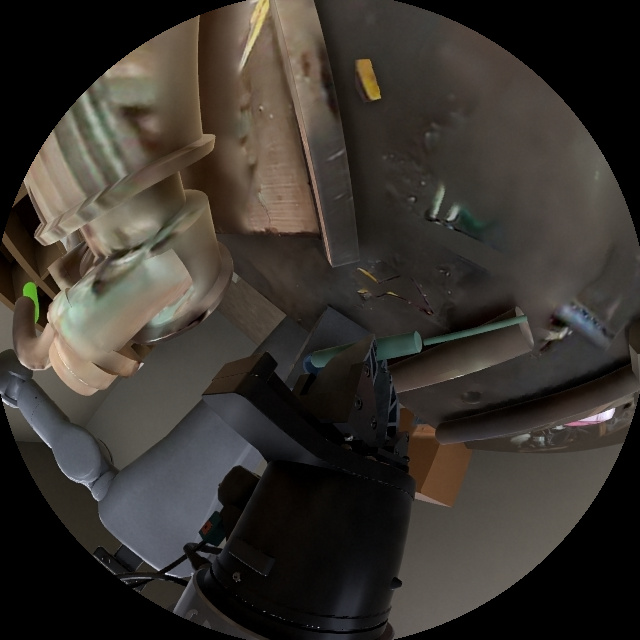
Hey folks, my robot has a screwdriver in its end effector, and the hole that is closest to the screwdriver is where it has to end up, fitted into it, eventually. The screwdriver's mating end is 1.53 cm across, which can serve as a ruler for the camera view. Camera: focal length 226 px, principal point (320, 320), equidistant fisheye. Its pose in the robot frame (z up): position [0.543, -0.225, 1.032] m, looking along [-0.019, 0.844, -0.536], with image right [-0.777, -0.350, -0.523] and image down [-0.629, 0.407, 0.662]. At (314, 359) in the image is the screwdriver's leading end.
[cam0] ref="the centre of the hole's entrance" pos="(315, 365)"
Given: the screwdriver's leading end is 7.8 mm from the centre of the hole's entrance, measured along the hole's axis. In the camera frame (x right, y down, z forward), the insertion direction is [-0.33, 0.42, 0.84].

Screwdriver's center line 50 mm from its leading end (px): (364, 351)

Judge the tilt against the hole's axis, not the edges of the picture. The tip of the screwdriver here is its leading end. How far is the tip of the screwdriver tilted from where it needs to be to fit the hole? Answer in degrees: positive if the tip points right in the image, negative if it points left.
-30°

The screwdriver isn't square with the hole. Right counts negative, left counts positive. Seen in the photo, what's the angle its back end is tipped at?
-30°

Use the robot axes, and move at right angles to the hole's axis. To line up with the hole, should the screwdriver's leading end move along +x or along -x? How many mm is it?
-x, 5 mm

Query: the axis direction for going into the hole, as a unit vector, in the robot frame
[-0.03, 1.00, 0.00]

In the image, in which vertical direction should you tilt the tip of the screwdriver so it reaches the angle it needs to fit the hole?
Down

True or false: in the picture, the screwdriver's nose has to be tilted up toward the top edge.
False

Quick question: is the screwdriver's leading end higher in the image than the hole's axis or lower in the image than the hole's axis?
Higher
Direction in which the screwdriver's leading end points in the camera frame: [-0.75, 0.23, 0.62]
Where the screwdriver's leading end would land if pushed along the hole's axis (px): (311, 362)

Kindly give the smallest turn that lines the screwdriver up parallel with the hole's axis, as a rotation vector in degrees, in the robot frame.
[-13, 0, 27]

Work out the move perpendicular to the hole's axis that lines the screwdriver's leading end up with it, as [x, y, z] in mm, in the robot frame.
[-4.9, -0.1, -0.3]
